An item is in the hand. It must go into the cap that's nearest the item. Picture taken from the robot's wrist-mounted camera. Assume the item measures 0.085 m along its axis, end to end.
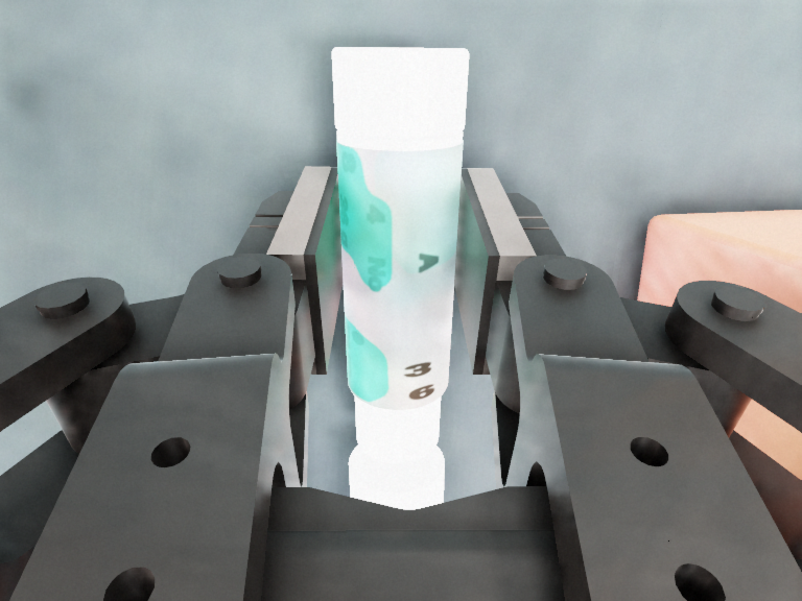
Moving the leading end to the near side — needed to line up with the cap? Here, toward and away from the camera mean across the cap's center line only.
Yes

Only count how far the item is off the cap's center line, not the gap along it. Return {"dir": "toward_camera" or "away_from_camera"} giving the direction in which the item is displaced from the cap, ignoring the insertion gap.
{"dir": "away_from_camera"}

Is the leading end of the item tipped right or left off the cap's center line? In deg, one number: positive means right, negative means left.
-1.0

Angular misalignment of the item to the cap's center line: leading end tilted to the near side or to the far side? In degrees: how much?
Far side, 7.0 degrees

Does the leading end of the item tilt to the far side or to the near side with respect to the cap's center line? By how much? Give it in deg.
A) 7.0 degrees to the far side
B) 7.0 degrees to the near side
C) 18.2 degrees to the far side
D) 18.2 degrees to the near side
A

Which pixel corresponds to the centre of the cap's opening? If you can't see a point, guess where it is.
[396, 459]

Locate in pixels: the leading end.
[397, 434]

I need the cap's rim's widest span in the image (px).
83 px

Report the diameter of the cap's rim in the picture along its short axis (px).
53 px

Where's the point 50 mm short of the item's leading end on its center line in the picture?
[399, 242]

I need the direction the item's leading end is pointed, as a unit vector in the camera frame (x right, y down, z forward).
[-0.01, 0.89, 0.45]

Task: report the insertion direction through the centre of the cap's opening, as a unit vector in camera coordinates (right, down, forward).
[0.01, 0.94, 0.34]

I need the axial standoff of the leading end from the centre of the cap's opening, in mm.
5.8 mm

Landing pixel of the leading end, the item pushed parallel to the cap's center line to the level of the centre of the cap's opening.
[397, 453]

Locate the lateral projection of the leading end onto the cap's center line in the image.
[396, 439]
